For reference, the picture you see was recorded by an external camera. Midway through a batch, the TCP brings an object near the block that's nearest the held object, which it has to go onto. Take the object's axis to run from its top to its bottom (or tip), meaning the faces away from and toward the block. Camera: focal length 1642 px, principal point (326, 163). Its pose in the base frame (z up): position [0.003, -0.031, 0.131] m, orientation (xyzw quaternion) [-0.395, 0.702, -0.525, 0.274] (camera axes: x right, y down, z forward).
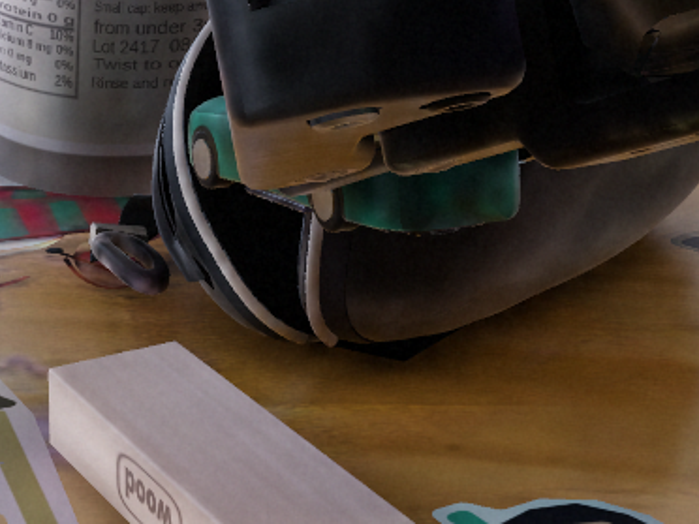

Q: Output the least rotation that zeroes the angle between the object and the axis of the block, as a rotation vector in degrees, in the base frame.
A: [-1, -8, 0]

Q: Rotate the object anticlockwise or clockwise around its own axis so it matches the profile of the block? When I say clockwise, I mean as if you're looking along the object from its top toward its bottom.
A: Anticlockwise

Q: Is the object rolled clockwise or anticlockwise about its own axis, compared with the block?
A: Clockwise

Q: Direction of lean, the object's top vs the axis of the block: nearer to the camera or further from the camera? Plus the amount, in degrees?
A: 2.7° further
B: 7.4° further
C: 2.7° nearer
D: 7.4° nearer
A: B

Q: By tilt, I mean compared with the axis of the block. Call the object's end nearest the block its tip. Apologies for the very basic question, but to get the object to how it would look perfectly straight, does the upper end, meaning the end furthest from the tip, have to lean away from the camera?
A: No

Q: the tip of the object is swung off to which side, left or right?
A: right

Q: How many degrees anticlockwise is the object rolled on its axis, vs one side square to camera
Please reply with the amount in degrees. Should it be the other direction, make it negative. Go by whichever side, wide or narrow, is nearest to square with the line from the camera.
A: 27.6

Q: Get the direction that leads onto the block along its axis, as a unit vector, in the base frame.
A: [0.00, 0.00, -1.00]

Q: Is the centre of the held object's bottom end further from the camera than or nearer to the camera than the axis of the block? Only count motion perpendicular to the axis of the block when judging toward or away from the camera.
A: Further

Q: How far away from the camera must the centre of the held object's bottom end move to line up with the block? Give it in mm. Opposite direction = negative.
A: -12.2

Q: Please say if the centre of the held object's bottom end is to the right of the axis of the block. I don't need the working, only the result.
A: Yes
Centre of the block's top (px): (220, 441)
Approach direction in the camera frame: [-0.03, 0.95, 0.30]
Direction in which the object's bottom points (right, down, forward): [0.04, 0.98, 0.18]
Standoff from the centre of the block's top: 35.2 mm
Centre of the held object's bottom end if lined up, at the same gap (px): (222, 225)
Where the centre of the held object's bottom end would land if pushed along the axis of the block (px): (333, 408)
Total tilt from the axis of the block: 8.2°
